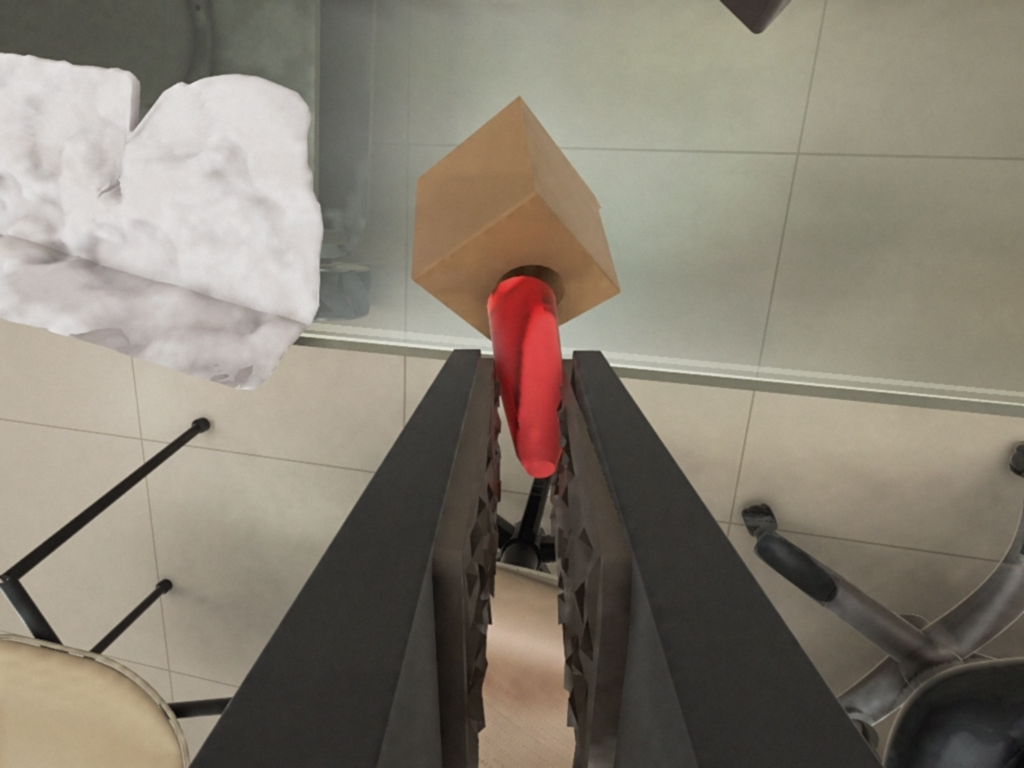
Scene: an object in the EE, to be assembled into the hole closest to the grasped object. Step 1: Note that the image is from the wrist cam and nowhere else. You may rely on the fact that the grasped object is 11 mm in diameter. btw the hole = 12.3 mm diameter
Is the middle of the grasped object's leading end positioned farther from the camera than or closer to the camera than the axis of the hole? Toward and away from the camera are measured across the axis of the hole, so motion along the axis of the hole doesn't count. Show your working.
Leading end at [521, 305], hole at [529, 292]
Gap along the axis ≈ 5.9 mm
Pushed straight in, it lands at [518, 280]
Its miss has a component of 13.4 px closer to the camera
Scale that way ≈ 4.33 px/mm
Offset = 13.4 / 4.33 = 3.1 mm
Answer: Closer

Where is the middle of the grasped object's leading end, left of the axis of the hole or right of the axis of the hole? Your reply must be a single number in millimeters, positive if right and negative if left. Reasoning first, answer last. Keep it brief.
Leading end at [521, 305], hole at [529, 292]
Gap along the axis ≈ 5.9 mm
Pushed straight in, it lands at [518, 280]
Its miss has a component of 9.3 px left
Scale that way ≈ 5.87 px/mm
Offset = 9.3 / 5.87 = 1.6 mm
Answer: -1.6

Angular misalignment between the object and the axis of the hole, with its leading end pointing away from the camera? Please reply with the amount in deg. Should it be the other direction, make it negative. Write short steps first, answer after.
Leading end at [521, 305]
30 mm back along its center line: [539, 455]
If it were straight, that would be at [540, 471]
The difference has a component of 14.9 px closer to the camera
At about 3.75 px/mm, that's 14.9 / 3.75 = 4.0 mm
Its back end leans asin(4.0 / 30) = 8° that way, so its leading end points farther from the camera
Answer: 8
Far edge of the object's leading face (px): [525, 331]
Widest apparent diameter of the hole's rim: 72 px
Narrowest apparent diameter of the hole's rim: 52 px
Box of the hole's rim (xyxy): [493, 264, 565, 317]
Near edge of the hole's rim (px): [526, 264]
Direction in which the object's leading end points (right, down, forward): [-0.06, -0.72, 0.70]
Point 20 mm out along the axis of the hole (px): [541, 385]
